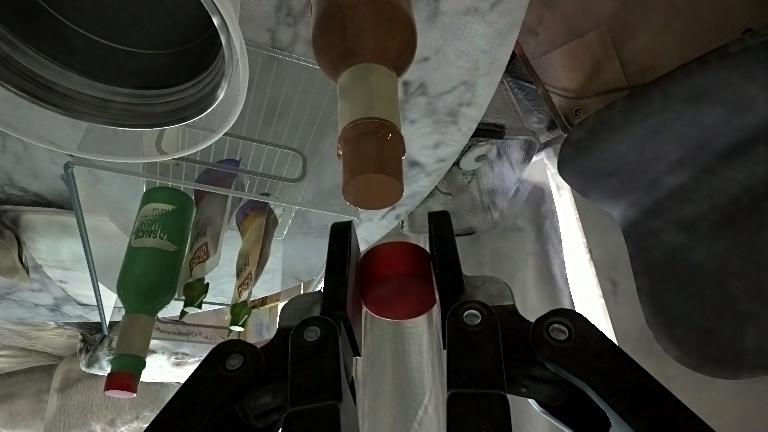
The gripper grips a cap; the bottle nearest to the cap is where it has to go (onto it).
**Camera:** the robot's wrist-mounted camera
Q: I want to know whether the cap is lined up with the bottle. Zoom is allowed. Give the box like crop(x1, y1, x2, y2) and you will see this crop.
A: crop(280, 80, 530, 330)
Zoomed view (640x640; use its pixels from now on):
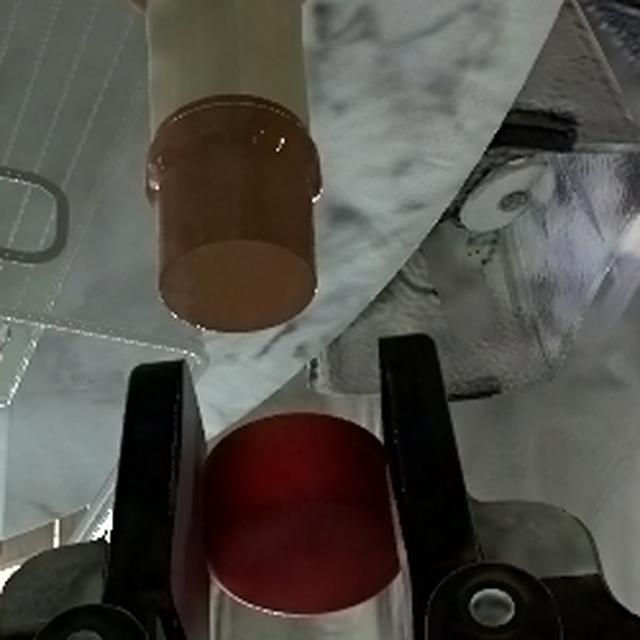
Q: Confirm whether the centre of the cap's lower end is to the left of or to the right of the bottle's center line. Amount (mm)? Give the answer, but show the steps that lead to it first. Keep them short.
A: Leading end at (298, 479), bottle at (237, 289)
Gap along the axis ≈ 31.3 mm
Pushed straight on, it lands at (287, 277)
Its miss has a component of 50.5 px right
Scale that way ≈ 7.17 px/mm
Offset = 50.5 / 7.17 = 7.0 mm
Final answer: right, 7.0 mm
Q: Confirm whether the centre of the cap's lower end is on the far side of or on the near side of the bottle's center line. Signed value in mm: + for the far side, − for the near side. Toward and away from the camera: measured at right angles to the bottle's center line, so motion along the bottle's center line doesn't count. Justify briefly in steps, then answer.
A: Leading end at (298, 479), bottle at (237, 289)
Gap along the axis ≈ 31.3 mm
Pushed straight on, it lands at (287, 277)
Its miss has a component of 10.4 px to the near side
Scale that way ≈ 4.23 px/mm
Offset = 10.4 / 4.23 = 2.5 mm
Final answer: -2.5
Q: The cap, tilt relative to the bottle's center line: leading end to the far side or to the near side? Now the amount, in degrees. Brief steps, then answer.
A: Leading end at (298, 479)
10 mm back along its center line: (300, 545)
If it were straight, that would be at (302, 553)
The difference has a component of 6.9 px to the near side
At about 3.4 px/mm, that's 6.9 / 3.4 = 2.0 mm
Its rear end leans asin(2.0 / 10) = 12° that way, so its leading end points to the far side
Final answer: far side, 12 degrees
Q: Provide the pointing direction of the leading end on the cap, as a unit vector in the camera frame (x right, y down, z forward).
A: [-0.01, -0.71, 0.70]
